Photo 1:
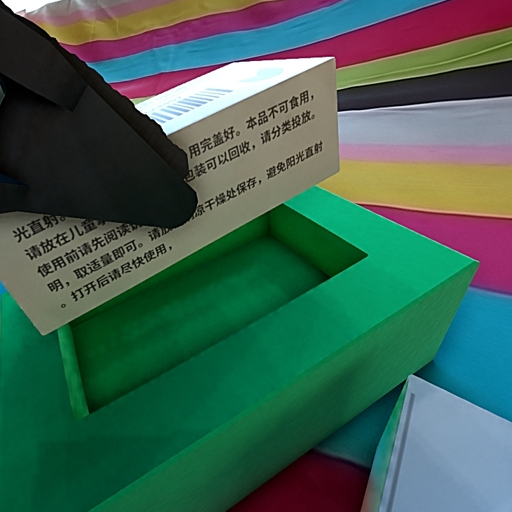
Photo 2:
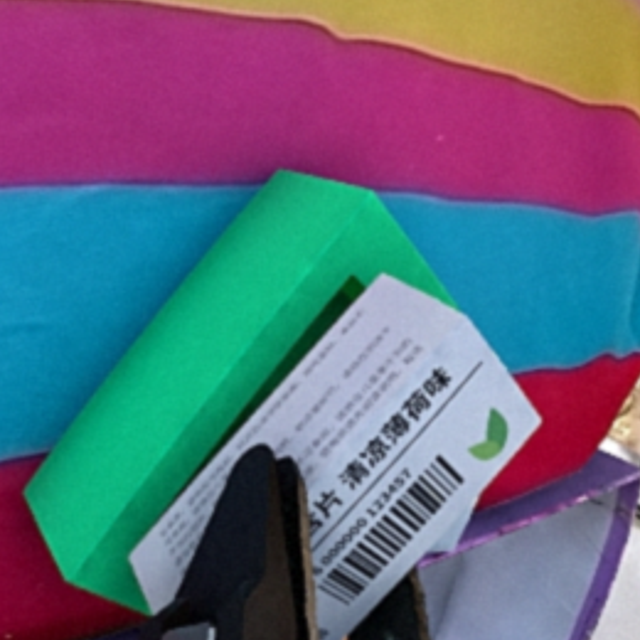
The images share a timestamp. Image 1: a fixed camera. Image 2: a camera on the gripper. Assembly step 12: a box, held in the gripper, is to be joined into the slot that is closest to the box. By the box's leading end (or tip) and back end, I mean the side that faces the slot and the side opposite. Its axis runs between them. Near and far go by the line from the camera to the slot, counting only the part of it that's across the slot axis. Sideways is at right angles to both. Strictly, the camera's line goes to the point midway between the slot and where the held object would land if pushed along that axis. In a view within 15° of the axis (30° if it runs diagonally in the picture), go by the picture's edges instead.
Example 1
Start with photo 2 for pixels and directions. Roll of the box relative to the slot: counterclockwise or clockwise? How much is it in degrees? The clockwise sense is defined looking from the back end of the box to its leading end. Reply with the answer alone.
1° clockwise
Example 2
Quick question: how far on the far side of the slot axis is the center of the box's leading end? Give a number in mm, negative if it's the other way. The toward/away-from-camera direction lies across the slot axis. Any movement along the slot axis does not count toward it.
-8.8
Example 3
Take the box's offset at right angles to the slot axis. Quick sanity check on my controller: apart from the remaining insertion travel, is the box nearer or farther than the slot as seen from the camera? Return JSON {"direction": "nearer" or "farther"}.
{"direction": "nearer"}
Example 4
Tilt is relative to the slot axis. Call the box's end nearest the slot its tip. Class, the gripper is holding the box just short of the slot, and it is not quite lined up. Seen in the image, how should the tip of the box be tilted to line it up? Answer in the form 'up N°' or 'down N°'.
down 5°
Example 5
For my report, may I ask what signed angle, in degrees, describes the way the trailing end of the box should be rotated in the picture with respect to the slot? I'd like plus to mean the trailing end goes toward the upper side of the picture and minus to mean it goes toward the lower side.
+5°
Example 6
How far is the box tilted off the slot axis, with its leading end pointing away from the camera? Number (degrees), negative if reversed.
5
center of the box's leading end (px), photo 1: [174, 215]
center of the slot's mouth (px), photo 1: [199, 275]
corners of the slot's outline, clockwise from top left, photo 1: [51, 293], [268, 194], [371, 255], [73, 424]
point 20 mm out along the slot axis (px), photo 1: [189, 214]
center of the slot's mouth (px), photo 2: [291, 445]
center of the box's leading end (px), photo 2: [303, 458]
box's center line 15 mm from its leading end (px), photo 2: [338, 496]
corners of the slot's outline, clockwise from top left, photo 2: [352, 271], [424, 356], [238, 595], [136, 546]
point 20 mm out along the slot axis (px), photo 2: [343, 487]
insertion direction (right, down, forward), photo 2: [-0.56, -0.40, 0.72]
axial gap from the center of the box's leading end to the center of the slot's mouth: 14.6 mm
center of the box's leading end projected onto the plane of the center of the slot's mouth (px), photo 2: [266, 428]
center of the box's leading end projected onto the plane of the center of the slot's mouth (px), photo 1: [182, 256]
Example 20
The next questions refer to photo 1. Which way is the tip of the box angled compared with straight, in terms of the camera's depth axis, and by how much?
Toward the camera, 3°
